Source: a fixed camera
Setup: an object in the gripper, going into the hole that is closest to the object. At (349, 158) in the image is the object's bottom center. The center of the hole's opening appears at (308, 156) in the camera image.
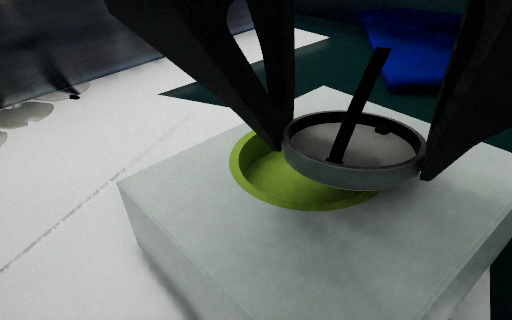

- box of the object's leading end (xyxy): [284, 131, 418, 194]
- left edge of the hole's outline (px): (240, 151)
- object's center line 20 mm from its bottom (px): (356, 104)
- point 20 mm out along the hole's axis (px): (310, 109)
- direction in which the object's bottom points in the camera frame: [0.00, 0.88, 0.48]
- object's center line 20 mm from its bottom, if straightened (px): (354, 107)
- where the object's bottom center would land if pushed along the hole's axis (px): (347, 168)

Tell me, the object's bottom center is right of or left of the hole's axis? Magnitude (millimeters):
right, 15 mm

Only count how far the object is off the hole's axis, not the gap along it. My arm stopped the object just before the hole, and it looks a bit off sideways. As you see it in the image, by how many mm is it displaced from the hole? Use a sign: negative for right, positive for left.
-15 mm

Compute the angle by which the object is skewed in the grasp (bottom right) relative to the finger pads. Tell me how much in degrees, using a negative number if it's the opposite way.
0

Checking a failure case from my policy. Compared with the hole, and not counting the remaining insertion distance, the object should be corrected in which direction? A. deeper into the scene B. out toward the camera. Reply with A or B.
A

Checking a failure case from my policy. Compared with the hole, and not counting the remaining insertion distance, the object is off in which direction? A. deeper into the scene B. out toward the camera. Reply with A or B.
B

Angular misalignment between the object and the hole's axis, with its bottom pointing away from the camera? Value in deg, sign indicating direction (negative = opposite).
-7

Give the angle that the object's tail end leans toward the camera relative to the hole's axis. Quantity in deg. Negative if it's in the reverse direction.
-7
